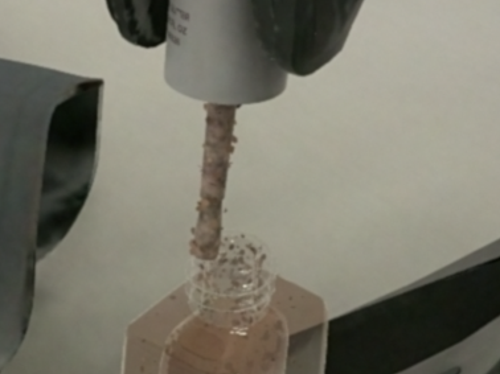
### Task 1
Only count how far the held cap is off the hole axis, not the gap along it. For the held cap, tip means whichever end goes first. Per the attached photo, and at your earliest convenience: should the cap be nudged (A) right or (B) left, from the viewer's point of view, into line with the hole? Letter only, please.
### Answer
A

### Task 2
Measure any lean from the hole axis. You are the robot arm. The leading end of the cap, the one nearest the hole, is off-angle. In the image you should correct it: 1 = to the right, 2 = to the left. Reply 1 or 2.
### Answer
1

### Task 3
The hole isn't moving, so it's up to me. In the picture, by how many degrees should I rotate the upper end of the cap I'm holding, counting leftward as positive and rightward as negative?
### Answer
3°

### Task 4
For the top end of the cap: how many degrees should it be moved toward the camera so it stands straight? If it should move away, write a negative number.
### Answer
+3°

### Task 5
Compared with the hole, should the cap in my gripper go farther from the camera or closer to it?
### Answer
It should go farther from the camera.
